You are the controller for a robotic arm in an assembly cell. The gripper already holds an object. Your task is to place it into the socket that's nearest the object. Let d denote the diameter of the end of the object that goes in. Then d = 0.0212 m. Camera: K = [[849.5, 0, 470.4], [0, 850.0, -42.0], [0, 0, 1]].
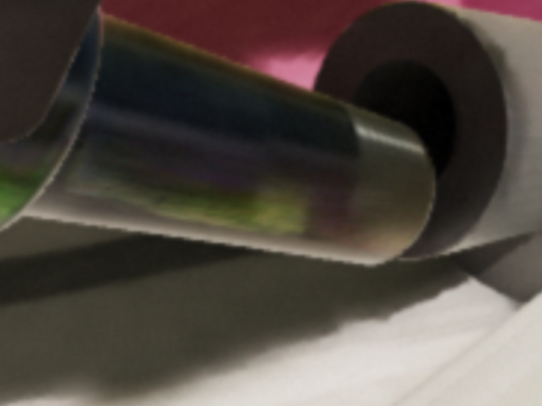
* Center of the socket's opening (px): [399, 126]
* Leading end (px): [384, 192]
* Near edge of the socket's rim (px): [455, 120]
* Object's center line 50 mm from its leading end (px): [85, 113]
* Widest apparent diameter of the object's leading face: 143 px
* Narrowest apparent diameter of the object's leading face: 103 px
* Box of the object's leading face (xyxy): [332, 124, 439, 265]
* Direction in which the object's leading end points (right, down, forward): [0.57, 0.37, 0.73]
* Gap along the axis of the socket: 0.82 cm
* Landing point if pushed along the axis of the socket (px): [416, 188]
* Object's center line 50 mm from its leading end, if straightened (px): [78, 234]

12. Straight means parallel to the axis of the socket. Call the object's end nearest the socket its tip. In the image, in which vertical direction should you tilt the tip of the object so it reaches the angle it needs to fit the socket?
Up

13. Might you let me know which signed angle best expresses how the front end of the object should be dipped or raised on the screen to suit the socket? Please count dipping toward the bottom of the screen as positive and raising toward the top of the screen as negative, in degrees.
-14°

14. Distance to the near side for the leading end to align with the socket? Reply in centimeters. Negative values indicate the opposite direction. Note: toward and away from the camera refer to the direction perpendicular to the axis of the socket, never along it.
-0.25

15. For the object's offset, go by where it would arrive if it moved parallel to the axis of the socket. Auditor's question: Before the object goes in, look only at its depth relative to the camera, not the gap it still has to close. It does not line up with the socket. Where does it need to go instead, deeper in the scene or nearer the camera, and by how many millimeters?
Deeper in the scene, 2.5 mm

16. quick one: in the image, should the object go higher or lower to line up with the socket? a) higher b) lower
a

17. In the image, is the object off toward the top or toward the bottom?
Bottom

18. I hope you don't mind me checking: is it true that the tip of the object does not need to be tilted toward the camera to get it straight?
Yes

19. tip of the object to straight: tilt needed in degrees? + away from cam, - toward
+2°
